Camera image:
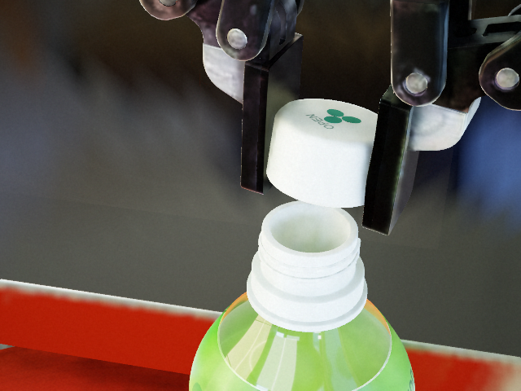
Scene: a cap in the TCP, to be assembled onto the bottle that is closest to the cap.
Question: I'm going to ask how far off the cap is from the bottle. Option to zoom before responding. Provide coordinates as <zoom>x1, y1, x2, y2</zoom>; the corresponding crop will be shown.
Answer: <zoom>230, 90, 420, 280</zoom>
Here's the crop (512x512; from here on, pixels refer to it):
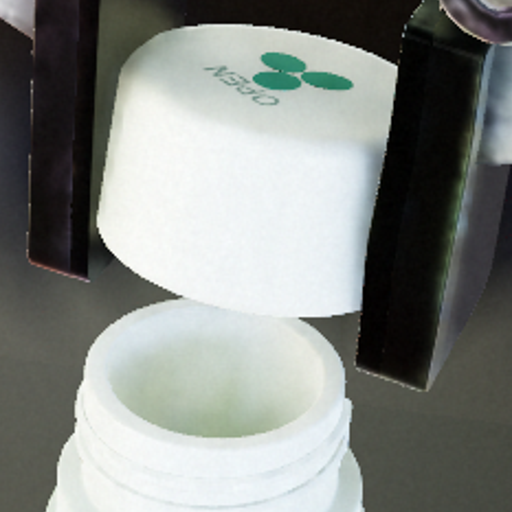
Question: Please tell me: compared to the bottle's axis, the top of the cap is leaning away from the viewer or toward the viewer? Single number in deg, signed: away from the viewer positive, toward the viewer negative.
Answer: 9
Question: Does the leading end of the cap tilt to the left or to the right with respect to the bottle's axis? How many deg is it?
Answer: 7 degrees left
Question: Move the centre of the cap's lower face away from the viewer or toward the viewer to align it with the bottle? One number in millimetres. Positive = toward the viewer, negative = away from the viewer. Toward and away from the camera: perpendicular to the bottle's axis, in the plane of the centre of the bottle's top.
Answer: 5
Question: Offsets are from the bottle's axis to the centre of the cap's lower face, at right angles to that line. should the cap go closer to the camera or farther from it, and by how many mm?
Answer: closer to the camera, 5 mm
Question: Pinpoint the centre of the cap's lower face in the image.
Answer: x=251, y=248
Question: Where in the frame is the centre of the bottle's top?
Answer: x=215, y=369
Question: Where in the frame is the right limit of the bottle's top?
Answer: x=347, y=377
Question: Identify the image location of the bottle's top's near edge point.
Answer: x=209, y=451
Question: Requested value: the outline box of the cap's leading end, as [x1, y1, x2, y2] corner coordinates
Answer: [95, 181, 408, 323]
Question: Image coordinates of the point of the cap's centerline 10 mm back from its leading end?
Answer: x=269, y=152
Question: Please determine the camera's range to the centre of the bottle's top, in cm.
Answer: 23.5 cm
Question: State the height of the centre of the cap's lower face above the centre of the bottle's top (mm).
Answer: 11
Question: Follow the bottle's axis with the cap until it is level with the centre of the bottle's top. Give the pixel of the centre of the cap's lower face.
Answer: x=245, y=340
